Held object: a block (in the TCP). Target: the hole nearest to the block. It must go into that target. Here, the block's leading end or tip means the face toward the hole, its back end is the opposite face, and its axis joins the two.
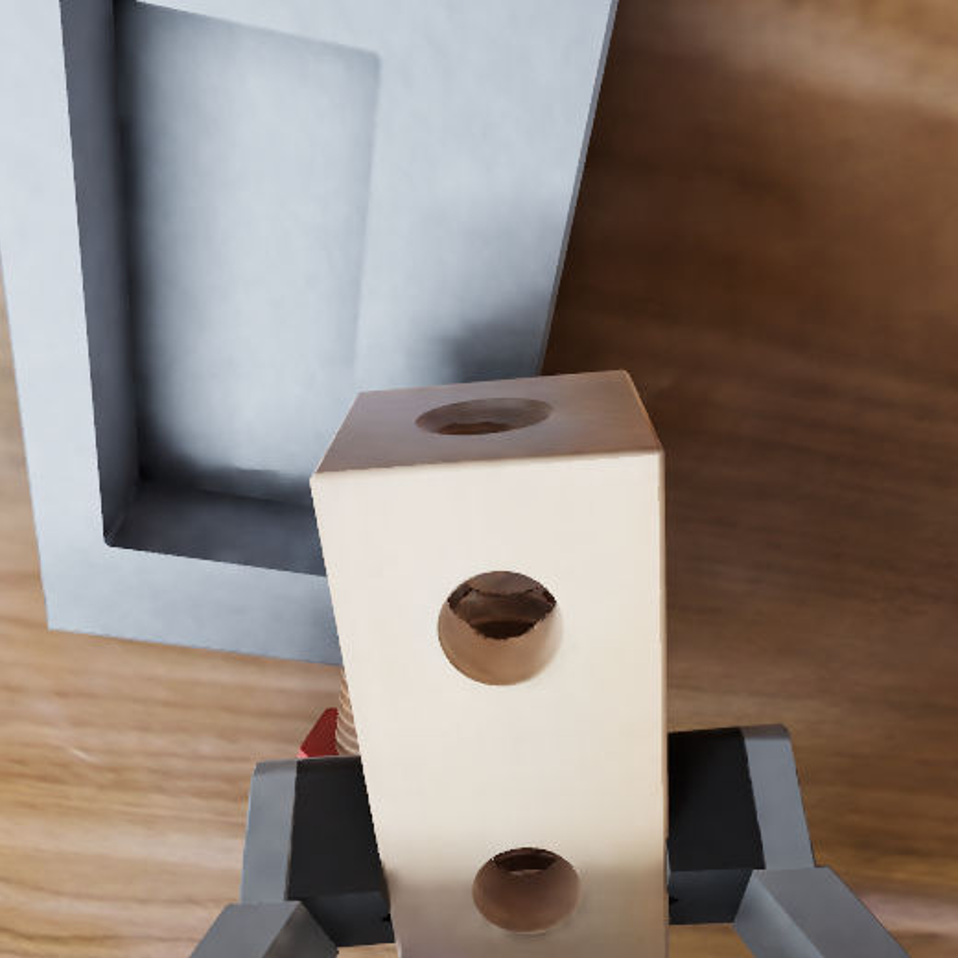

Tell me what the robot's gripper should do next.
Tilt the block's back end 4 degrees right and 10 degrees away from the camera, pivoting on its leading end. Twist it 15 degrees clockwise, as seen from its back end. Move the block 39.2 mm left and 22.4 mm towards the camera. Then push it straight in.
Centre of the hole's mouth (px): (222, 335)
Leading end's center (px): (514, 634)
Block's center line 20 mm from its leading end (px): (515, 718)
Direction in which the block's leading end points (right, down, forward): [0.00, -0.50, 0.87]
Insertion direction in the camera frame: [-0.03, -0.65, 0.76]
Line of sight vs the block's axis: 26 degrees
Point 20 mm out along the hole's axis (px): (183, 411)

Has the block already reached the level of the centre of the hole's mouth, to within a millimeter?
No
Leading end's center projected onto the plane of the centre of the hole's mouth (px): (511, 561)
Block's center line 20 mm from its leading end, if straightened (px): (519, 745)
